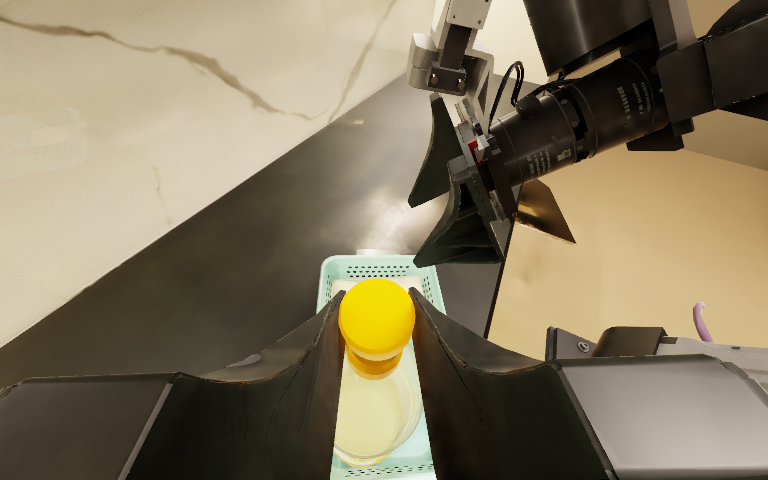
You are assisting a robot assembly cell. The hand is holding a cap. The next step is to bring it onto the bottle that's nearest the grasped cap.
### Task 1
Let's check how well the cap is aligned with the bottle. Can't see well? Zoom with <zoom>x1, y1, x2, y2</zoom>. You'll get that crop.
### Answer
<zoom>300, 240, 450, 390</zoom>
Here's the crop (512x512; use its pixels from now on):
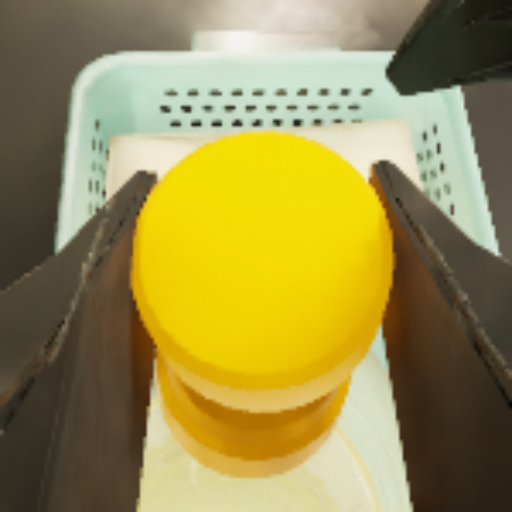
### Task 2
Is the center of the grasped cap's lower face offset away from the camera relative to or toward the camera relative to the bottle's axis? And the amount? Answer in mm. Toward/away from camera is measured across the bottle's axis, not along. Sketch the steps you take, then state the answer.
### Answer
Leading end at [265, 283], bottle at [257, 337]
Gap along the axis ≈ 19.0 mm
Pushed straight on, it lands at [256, 338]
Its miss has a component of 1.5 px toward the camera
Scale that way ≈ 6.49 px/mm
Offset = 1.5 / 6.49 = 0.2 mm
=> Toward, 0.2 mm
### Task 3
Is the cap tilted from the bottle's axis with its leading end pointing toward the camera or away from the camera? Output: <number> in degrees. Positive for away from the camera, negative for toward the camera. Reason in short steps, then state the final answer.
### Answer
If it were straight, the cap would be seen about 25° from end-on
It's seen about 17° from end-on
Its back end leans 25 - 17 = 8° toward the camera, so its leading end points away from the camera
=> +8
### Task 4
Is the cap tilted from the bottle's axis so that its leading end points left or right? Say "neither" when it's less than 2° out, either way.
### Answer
Right
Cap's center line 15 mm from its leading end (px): [261, 247]
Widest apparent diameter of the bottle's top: 180 px
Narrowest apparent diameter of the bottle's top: 174 px
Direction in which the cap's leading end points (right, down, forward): [0.01, 0.55, 0.84]
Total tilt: 10°
